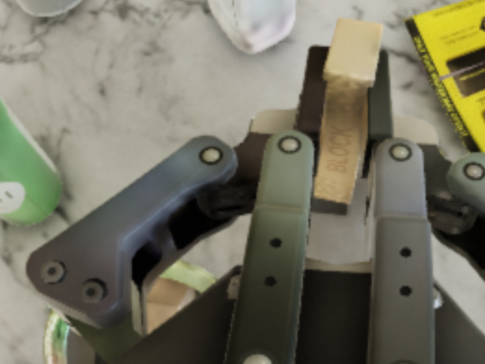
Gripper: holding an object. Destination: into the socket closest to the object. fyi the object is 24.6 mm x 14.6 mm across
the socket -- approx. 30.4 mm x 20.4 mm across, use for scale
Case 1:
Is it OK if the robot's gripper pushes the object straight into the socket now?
Not yet. Tilt the object's top 7° toward the camera, pivoting on its bottom. Roll it 7° counterclockwise, as seen from its top. Move the object 3 mm left and 4 mm away from the camera. Then guide it straight in.
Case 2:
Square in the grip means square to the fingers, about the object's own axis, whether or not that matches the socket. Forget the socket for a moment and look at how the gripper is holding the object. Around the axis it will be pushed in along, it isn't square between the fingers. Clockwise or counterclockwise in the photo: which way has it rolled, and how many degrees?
clockwise, 8 degrees
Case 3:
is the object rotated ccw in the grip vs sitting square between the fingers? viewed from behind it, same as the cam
no
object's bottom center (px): (337, 175)
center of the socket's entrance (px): (329, 182)
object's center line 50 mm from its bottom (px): (348, 99)
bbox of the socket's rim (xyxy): [301, 149, 354, 215]
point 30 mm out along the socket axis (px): (332, 152)
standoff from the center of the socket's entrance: 17 mm
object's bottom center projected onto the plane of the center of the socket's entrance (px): (335, 191)
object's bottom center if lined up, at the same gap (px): (331, 165)
